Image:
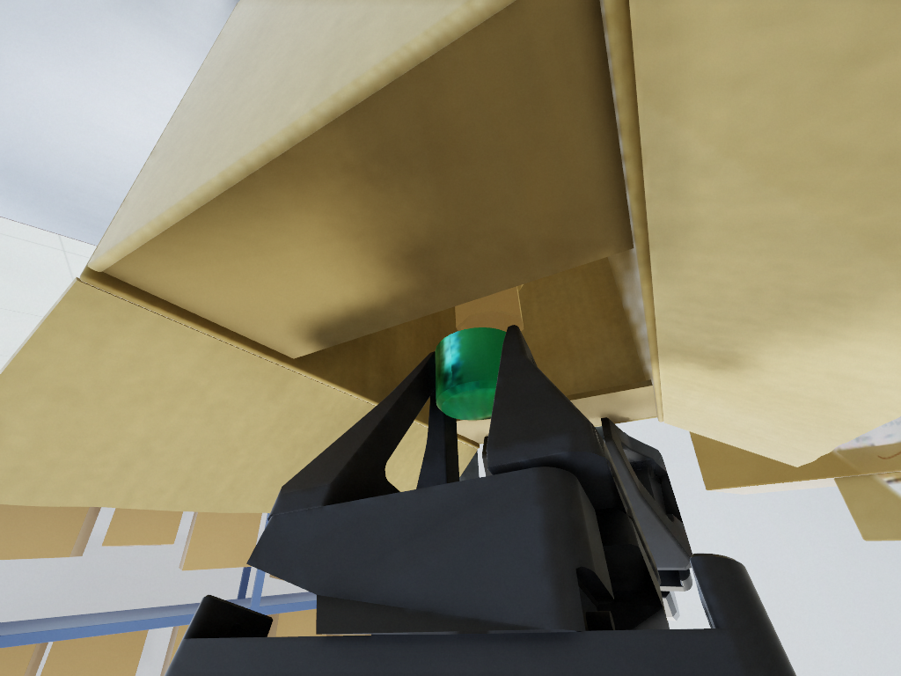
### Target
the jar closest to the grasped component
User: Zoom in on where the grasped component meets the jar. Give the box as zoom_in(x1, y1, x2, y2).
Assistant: zoom_in(410, 290, 560, 440)
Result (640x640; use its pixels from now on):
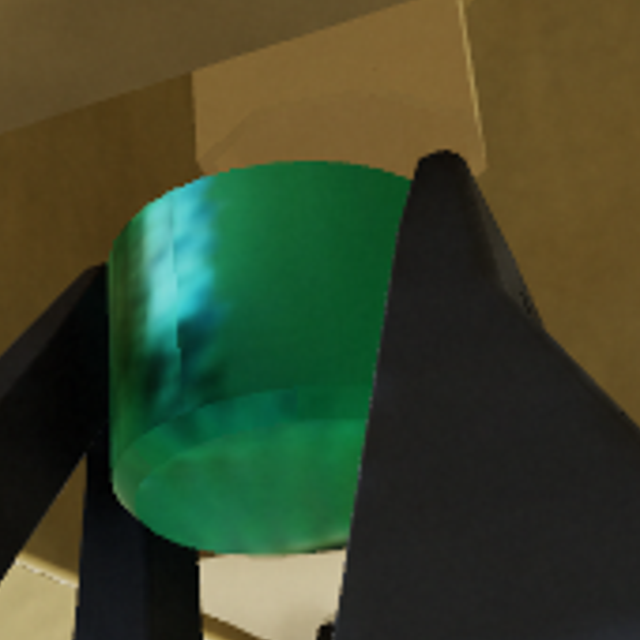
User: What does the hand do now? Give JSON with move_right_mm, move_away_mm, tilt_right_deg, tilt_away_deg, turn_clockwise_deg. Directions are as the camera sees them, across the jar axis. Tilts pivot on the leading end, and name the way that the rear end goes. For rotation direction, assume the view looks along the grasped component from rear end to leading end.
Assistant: {"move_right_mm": 6.2, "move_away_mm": -3.1, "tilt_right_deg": -2, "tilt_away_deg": 5, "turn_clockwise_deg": 0}
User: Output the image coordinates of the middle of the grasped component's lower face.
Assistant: (283, 260)
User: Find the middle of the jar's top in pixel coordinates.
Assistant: (343, 166)
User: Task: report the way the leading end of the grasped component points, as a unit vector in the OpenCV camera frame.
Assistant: [-0.06, -0.82, 0.56]
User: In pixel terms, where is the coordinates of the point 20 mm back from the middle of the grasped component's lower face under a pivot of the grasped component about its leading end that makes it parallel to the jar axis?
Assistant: (298, 469)
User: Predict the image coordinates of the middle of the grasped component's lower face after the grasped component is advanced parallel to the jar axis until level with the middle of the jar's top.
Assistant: (277, 188)
